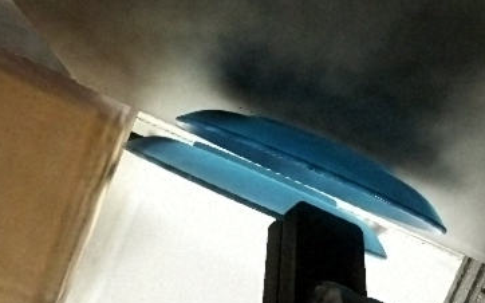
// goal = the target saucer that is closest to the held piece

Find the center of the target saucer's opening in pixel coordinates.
(305, 177)
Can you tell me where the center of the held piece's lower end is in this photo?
(265, 171)
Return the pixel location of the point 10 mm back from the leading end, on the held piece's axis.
(254, 197)
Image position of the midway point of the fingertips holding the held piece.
(315, 225)
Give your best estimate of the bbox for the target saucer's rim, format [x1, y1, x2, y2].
[181, 123, 436, 231]
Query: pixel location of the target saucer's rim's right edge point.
(433, 231)
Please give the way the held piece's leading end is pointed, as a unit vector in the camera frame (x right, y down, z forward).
[0.39, -0.92, -0.03]
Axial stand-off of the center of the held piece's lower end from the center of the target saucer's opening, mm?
3 mm
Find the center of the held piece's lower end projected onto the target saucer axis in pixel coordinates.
(301, 186)
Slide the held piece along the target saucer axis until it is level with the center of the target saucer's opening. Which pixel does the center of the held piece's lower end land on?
(269, 162)
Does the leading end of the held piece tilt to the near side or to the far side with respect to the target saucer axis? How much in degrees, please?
0°
